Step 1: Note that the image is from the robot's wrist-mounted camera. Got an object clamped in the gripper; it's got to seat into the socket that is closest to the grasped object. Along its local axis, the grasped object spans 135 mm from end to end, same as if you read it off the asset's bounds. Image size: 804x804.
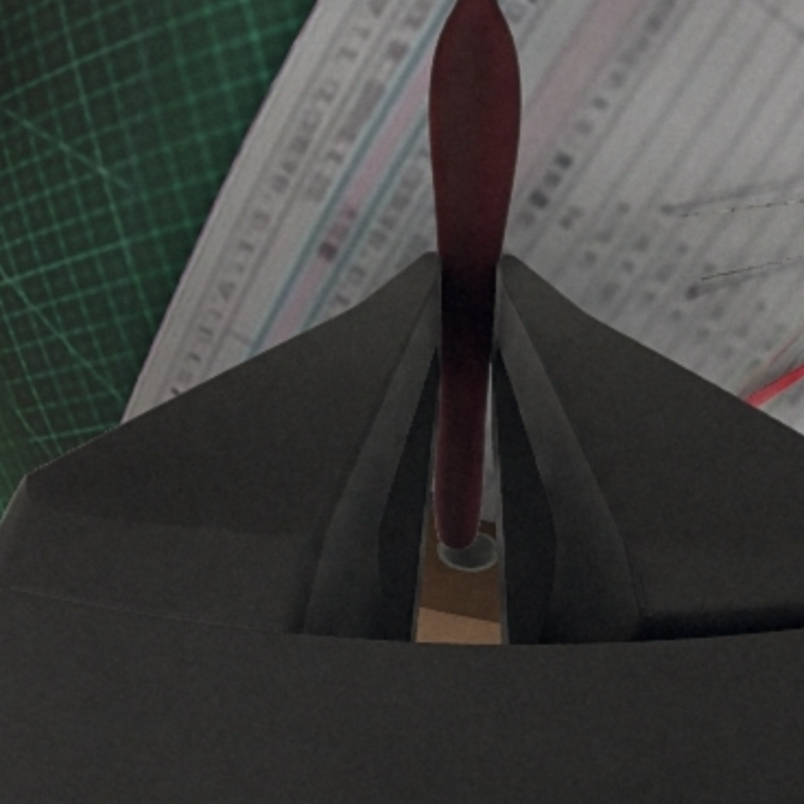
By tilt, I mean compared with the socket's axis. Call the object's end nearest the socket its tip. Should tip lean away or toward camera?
away

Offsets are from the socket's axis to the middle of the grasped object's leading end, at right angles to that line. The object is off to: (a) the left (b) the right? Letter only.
a

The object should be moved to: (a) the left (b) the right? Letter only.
b
